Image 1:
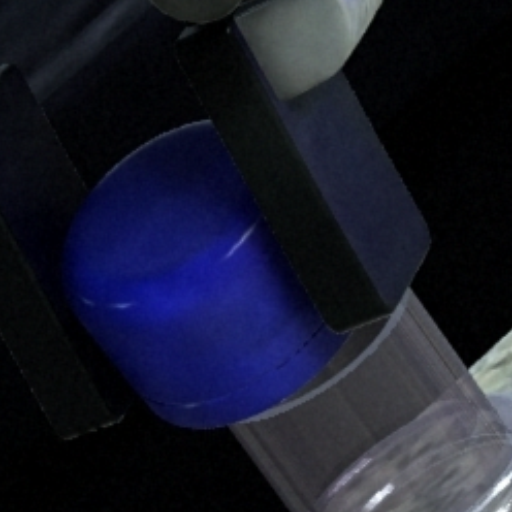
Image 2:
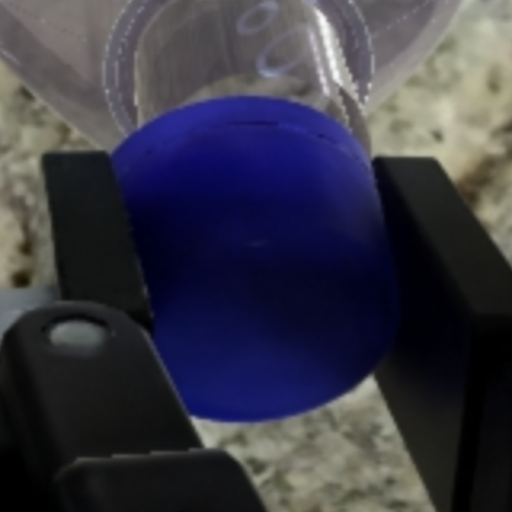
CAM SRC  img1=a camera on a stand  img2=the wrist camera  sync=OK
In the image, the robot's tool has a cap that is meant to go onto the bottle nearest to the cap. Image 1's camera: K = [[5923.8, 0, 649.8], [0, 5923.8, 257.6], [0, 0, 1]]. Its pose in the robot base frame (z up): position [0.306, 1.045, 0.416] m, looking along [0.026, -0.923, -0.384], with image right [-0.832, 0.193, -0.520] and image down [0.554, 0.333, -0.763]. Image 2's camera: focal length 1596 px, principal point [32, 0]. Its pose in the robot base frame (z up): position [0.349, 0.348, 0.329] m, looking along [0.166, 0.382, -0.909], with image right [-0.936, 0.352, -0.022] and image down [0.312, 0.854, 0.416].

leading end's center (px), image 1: [257, 322]
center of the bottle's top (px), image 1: [312, 347]
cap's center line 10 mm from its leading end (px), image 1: [208, 265]
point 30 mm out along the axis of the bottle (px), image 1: [162, 137]
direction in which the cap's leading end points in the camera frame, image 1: [0.49, 0.63, 0.60]
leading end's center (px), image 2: [231, 197]
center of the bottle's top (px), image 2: [255, 160]
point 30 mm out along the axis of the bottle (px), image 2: [290, 325]
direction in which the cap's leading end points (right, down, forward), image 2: [-0.03, -0.63, 0.77]
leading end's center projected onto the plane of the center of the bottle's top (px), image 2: [226, 168]
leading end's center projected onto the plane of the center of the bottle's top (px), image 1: [287, 364]
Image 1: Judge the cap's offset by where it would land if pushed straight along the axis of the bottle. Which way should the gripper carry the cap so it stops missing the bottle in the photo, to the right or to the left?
It should carry it to the right.
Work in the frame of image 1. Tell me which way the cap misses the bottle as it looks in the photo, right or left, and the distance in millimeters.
Left, 3.3 millimeters
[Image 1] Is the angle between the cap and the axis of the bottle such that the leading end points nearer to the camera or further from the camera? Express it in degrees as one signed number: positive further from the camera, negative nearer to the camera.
15
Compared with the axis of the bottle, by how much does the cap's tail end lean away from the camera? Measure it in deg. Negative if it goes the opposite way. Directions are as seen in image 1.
-15
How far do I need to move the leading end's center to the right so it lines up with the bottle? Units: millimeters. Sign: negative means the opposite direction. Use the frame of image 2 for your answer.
3.3
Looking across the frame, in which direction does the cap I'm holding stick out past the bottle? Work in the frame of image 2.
To the left.
